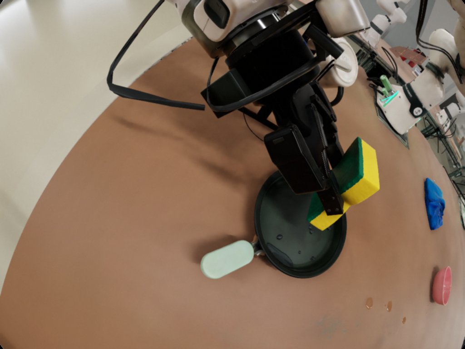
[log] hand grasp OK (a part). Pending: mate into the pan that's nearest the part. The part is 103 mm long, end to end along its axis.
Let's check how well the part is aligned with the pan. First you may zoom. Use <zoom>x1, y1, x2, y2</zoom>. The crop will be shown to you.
<zoom>190, 90, 420, 320</zoom>
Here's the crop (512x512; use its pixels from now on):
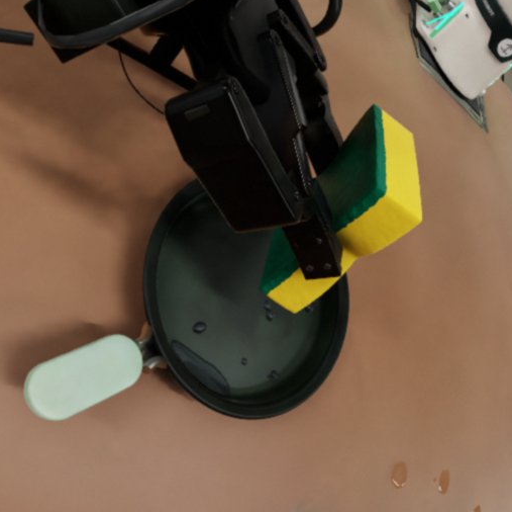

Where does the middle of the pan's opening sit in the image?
(263, 289)

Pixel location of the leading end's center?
(287, 255)

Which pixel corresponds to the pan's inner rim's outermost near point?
(157, 323)

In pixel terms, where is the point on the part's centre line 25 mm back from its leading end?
(310, 234)

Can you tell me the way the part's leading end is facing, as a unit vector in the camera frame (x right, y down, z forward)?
[-0.24, 0.58, 0.78]

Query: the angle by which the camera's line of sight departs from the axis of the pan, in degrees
38

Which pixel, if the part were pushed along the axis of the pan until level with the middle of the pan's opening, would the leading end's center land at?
(269, 262)

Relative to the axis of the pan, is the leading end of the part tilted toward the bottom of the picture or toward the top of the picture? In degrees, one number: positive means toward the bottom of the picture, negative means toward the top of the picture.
14

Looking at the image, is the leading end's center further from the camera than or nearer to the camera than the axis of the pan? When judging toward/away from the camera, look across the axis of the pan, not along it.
Further
